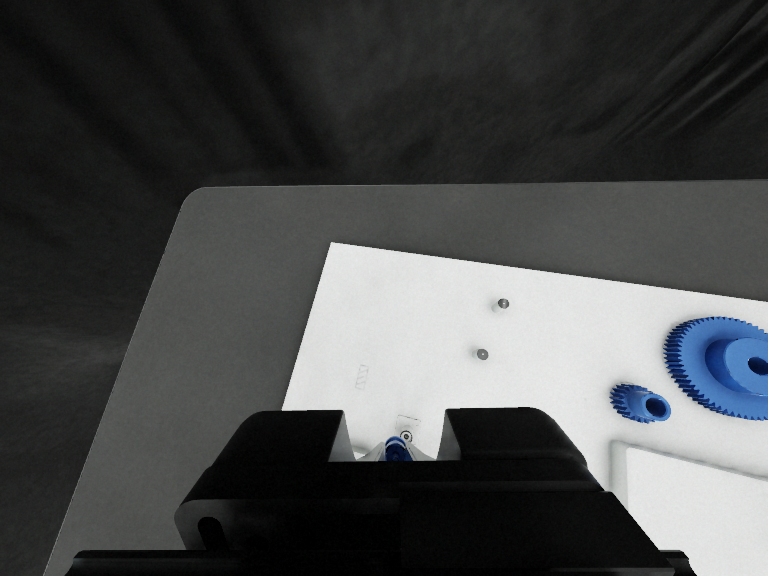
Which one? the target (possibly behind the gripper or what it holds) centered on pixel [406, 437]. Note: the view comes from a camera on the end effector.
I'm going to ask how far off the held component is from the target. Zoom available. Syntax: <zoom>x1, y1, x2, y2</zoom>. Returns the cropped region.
<zoom>350, 390, 450, 490</zoom>
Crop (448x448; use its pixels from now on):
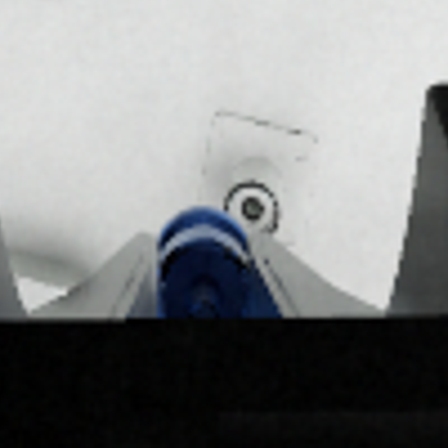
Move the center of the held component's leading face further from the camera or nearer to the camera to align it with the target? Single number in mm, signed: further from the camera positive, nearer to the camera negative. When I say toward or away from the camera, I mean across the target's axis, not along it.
-4
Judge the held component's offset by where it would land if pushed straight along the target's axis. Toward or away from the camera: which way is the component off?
Away from the camera
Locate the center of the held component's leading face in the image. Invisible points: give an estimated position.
[203, 264]
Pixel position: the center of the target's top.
[251, 213]
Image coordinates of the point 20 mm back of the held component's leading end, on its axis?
[204, 314]
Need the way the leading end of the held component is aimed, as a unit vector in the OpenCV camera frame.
[0.04, 0.33, 0.94]
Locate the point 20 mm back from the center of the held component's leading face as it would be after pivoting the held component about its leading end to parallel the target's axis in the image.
[186, 324]
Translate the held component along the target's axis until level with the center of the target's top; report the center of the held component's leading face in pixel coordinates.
[212, 230]
